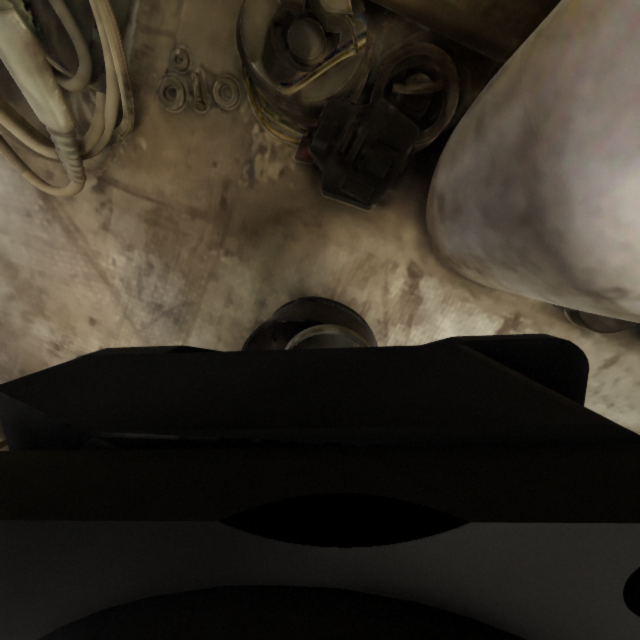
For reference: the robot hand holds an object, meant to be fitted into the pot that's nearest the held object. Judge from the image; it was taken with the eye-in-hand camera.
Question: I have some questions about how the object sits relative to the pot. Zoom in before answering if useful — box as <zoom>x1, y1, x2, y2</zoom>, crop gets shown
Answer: <zoom>160, 200, 460, 500</zoom>
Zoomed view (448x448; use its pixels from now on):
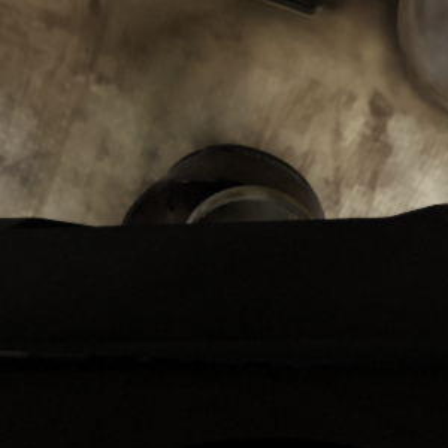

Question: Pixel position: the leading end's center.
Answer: (250, 249)

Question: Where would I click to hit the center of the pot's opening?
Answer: (214, 281)

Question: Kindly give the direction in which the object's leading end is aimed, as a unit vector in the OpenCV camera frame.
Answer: [0.06, -0.39, 0.92]

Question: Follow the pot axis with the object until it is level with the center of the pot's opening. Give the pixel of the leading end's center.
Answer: (250, 243)

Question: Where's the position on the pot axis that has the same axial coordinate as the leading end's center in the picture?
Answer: (213, 288)

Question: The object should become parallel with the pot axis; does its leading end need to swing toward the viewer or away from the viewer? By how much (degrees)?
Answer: 10° away

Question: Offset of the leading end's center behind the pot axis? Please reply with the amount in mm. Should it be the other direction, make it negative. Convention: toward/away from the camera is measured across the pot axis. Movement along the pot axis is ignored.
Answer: -15

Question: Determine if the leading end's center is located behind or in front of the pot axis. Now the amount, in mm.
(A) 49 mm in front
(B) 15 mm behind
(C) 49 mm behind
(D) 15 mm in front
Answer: D
